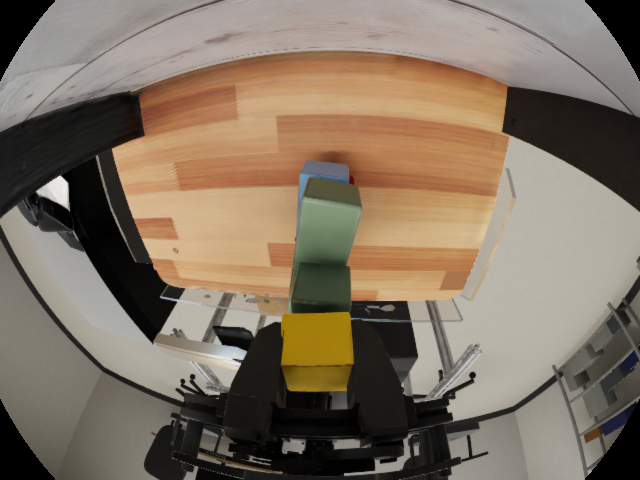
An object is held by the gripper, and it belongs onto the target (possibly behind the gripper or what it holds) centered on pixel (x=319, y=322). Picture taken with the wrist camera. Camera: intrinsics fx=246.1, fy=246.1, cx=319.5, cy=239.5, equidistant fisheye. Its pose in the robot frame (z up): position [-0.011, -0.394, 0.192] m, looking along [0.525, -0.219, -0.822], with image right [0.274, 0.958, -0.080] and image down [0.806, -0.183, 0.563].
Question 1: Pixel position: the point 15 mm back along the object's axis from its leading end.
[317, 358]
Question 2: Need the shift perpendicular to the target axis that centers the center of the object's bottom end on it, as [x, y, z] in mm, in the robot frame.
[1.9, -0.5, 0.0]
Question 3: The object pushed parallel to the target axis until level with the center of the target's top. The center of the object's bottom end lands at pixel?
[319, 320]
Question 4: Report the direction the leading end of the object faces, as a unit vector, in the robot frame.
[-0.02, -0.06, -1.00]
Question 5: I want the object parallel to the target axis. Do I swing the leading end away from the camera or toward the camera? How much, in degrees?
0°
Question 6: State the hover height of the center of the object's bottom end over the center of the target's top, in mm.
6.5 mm
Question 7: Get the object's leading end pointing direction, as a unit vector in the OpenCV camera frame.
[0.01, -0.57, 0.82]
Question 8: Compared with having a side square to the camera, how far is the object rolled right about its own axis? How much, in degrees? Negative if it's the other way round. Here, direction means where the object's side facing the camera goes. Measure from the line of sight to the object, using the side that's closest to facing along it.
-5
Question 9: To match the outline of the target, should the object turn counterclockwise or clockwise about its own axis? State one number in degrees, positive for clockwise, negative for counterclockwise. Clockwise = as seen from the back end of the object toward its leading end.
6
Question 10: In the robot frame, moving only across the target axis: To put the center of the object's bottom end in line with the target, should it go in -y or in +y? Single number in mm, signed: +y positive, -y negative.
-0.5
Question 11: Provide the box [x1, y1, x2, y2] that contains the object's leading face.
[281, 310, 350, 346]
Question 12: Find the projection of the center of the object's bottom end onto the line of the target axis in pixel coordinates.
[318, 333]
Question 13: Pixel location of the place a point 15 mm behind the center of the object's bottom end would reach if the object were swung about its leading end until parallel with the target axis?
[315, 357]
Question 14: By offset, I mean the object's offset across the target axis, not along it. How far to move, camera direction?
1.9 mm away from the camera.
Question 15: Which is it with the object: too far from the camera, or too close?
Too close to the camera, 1.9 mm.
